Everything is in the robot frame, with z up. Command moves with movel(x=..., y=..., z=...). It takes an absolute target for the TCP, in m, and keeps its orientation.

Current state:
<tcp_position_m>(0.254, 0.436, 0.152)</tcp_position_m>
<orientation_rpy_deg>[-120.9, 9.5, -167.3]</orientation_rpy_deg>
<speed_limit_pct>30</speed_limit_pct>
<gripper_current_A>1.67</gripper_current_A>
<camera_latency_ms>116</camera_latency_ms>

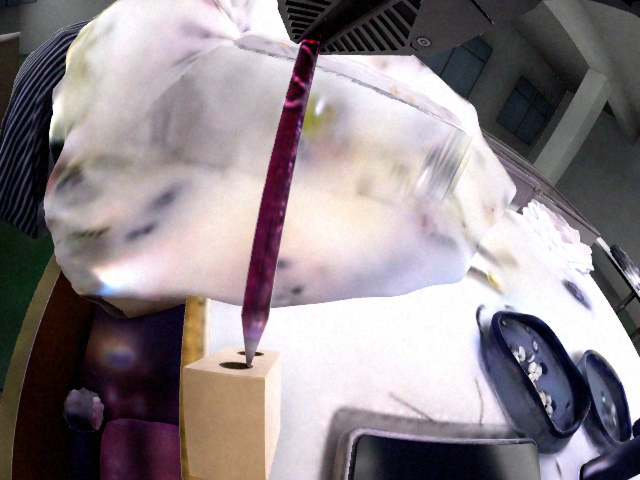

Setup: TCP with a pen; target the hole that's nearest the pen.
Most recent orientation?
[-120.9, 9.5, -167.3]
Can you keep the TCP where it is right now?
movel(x=0.254, y=0.436, z=0.152)
